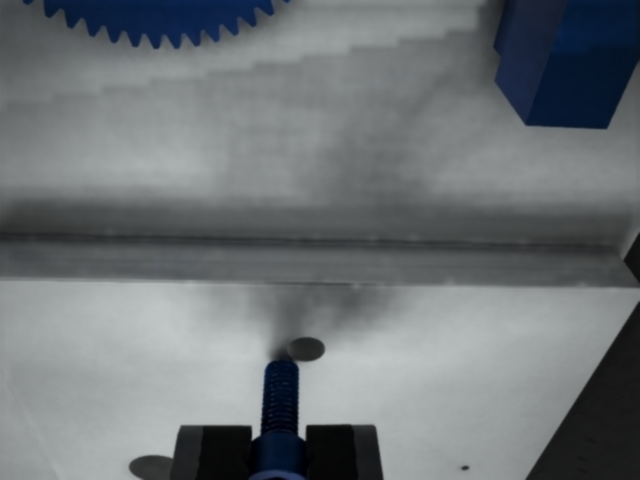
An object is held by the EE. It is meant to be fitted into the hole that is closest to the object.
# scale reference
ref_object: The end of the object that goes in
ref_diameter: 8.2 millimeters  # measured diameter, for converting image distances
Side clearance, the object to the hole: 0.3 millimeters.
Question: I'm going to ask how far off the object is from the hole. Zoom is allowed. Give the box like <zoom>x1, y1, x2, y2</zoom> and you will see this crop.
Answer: <zoom>190, 290, 380, 480</zoom>
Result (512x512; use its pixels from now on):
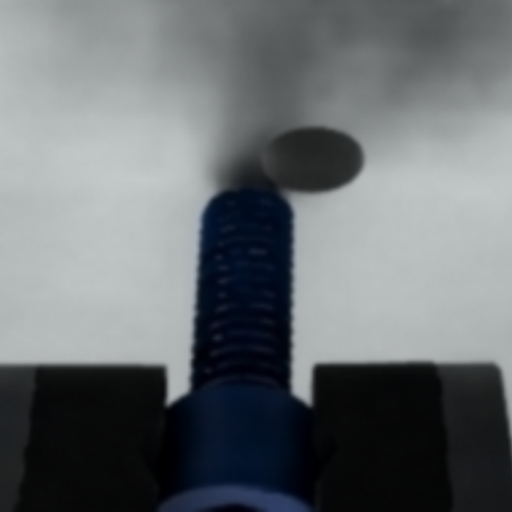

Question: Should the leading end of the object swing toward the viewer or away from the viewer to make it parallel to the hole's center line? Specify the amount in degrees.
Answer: Toward, 1°

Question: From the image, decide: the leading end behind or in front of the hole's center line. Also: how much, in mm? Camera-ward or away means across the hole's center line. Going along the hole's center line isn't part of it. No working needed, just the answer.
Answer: Behind, 4 mm
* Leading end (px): (247, 212)
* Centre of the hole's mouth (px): (313, 161)
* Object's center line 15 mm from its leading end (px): (241, 364)
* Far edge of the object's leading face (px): (248, 240)
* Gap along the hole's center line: 2 mm
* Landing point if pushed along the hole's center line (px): (248, 190)
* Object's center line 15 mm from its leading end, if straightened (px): (243, 365)
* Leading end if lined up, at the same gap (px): (313, 183)
